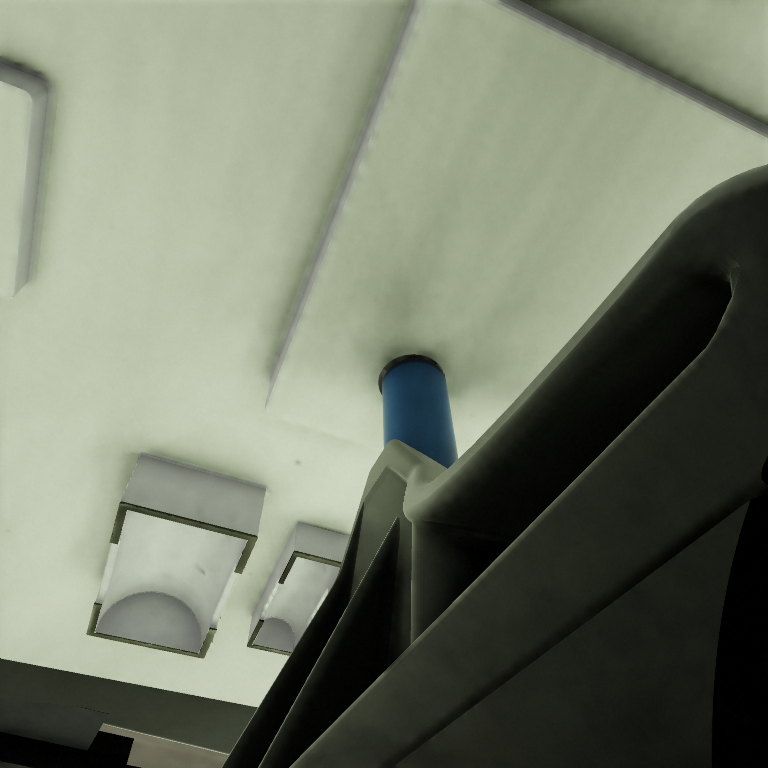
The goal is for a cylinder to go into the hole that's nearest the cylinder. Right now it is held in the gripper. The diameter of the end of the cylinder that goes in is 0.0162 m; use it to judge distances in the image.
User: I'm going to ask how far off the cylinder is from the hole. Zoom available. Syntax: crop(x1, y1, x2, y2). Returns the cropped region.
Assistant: crop(320, 320, 470, 470)
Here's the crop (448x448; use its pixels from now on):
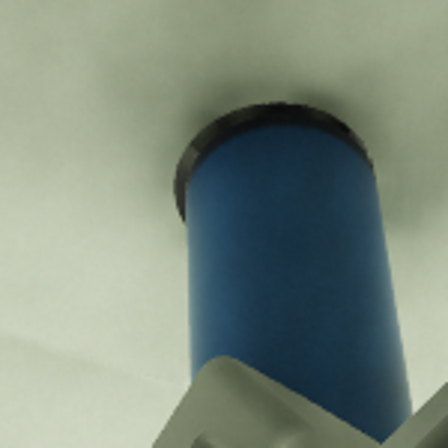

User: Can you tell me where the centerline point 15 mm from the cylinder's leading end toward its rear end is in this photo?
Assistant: (290, 301)

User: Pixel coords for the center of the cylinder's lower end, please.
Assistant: (280, 190)

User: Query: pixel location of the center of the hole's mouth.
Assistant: (274, 187)

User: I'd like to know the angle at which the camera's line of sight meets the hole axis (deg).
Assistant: 35.7

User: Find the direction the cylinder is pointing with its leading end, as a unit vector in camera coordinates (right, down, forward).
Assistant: [-0.01, -0.58, 0.81]

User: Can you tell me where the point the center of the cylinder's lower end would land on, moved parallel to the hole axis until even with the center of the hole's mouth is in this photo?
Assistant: (280, 187)

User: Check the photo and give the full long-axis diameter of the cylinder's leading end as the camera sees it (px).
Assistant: 191

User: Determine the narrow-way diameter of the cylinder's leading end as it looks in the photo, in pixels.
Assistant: 155

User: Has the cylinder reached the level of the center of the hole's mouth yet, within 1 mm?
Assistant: yes
